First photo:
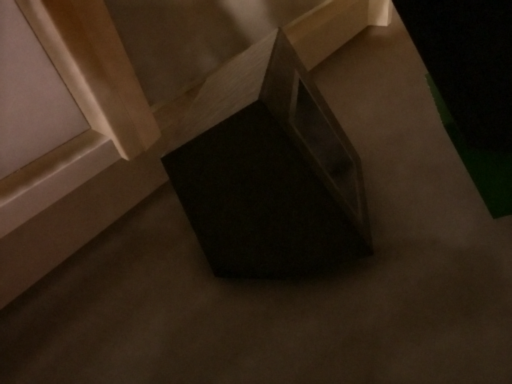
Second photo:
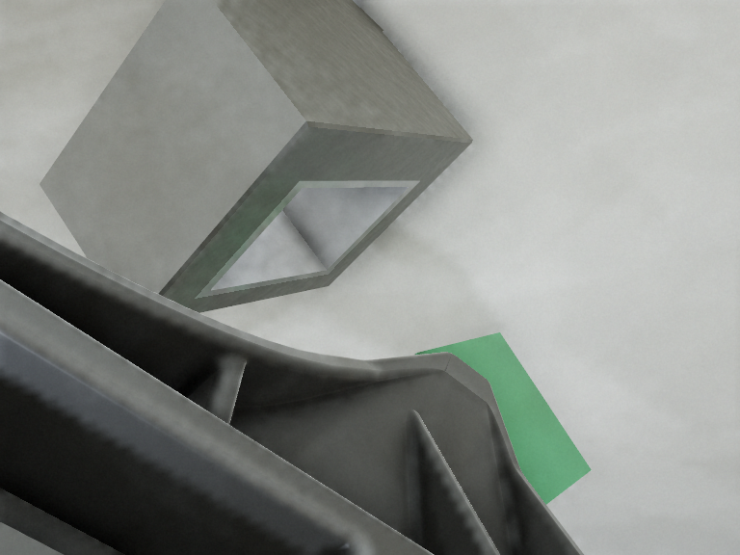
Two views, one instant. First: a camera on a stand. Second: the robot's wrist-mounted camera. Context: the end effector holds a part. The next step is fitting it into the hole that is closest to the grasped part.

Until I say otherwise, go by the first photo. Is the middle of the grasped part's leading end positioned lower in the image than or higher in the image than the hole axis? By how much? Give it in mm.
lower, 15.3 mm
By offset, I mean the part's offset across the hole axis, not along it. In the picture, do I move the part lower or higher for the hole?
Move it higher in the picture.
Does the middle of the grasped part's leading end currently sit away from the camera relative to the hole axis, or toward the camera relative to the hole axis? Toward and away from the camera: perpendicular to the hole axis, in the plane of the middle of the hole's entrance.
away
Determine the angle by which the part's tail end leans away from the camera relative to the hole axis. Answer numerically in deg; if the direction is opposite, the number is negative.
-5
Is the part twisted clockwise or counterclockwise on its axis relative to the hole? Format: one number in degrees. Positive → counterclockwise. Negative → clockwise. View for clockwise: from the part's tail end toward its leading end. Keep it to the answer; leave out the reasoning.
0
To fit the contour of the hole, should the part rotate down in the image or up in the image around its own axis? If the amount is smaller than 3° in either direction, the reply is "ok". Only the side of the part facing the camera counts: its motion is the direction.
ok
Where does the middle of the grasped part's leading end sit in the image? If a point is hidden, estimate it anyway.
(458, 147)
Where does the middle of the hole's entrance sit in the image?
(329, 147)
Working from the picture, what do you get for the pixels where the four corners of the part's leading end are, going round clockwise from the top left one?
(424, 74), (469, 161), (493, 219), (443, 126)
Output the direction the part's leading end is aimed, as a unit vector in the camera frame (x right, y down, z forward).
[-0.74, 0.35, 0.57]
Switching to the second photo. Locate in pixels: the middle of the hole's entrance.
(316, 235)
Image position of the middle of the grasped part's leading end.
(419, 373)
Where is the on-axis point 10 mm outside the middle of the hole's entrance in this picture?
(343, 272)
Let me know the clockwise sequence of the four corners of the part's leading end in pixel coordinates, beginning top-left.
(328, 420), (416, 352), (500, 332), (420, 390)
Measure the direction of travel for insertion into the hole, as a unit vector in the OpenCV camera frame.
[-0.58, -0.77, 0.24]
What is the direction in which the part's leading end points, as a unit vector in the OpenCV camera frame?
[-0.51, -0.81, 0.29]
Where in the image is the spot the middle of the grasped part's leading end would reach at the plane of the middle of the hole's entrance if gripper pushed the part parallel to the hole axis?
(328, 253)
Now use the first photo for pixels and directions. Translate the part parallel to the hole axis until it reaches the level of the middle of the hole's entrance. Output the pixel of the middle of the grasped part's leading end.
(348, 188)
